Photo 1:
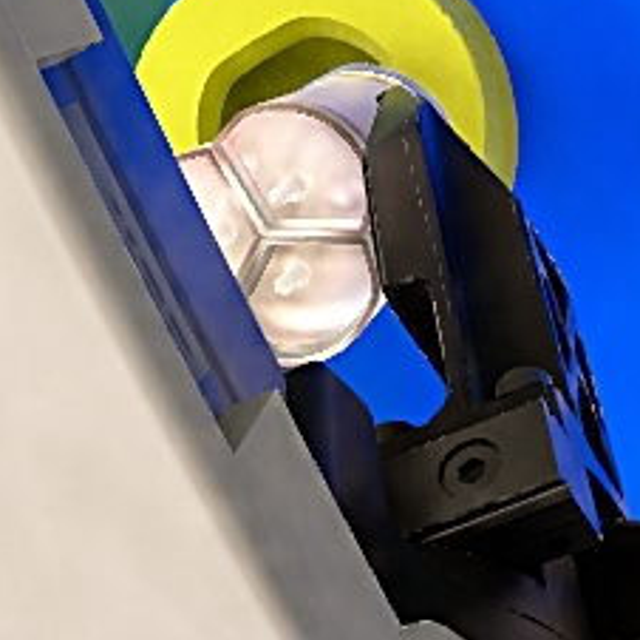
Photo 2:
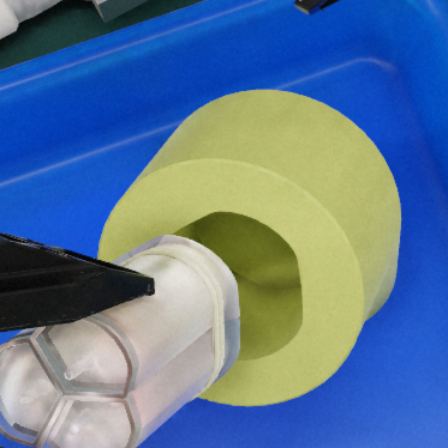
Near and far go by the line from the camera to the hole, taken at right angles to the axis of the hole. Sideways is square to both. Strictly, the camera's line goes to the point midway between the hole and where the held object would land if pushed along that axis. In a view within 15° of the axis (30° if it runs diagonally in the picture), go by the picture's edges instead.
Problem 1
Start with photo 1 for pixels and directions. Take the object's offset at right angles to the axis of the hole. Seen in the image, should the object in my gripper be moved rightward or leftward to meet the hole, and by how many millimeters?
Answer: Leftward, 9 mm
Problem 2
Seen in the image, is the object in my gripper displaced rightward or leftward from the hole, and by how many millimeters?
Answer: Rightward, 9 mm
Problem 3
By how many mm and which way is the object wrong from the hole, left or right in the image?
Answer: 9 mm right
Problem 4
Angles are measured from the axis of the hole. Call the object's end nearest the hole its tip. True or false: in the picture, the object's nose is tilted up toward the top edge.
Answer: True
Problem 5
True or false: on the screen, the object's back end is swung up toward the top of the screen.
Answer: False
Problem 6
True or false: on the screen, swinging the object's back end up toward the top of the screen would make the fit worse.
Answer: False
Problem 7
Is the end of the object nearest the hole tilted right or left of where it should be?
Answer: right
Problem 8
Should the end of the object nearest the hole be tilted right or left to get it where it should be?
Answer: left
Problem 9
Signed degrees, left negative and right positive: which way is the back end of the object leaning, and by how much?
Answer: -10°
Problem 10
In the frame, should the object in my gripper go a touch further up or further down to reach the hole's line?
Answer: up
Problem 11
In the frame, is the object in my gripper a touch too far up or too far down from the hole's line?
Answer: down
